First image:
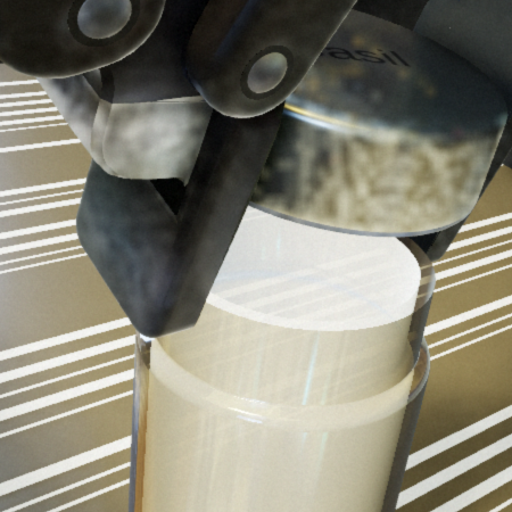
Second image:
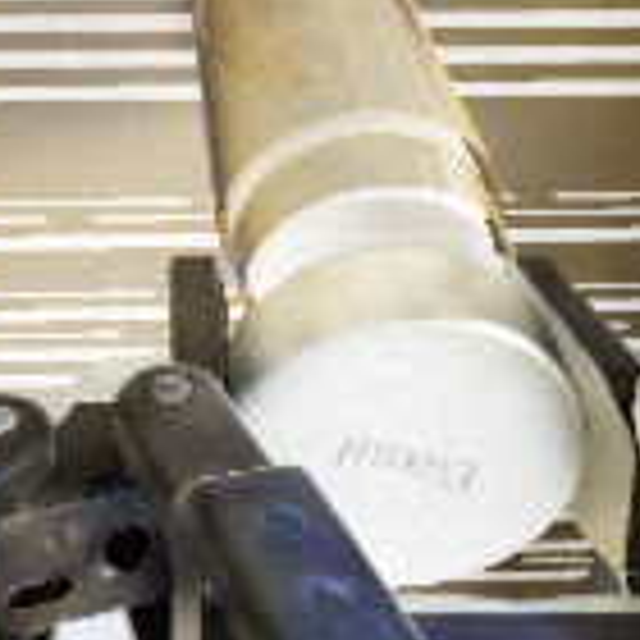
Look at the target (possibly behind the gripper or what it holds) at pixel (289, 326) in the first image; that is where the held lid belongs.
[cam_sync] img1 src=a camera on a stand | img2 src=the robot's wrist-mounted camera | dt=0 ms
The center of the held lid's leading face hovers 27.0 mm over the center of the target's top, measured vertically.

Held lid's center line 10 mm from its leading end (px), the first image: (339, 82)

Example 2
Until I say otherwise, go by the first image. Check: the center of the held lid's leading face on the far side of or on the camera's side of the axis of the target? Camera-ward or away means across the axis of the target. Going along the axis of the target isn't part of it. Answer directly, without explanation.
Far side
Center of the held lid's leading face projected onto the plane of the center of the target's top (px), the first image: (296, 319)
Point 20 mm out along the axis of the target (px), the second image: (391, 336)
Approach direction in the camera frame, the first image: [-0.18, 0.83, 0.53]
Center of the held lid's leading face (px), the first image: (321, 151)
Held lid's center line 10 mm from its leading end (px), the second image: (400, 439)

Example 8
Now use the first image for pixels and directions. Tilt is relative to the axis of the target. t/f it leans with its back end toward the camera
true

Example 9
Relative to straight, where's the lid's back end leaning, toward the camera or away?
It's leaning toward the camera.
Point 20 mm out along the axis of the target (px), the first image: (306, 204)

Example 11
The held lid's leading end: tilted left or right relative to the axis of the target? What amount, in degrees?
5° left

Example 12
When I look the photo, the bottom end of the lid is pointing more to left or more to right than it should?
left
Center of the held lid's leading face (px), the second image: (385, 381)
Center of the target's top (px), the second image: (362, 238)
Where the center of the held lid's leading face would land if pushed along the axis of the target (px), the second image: (347, 243)
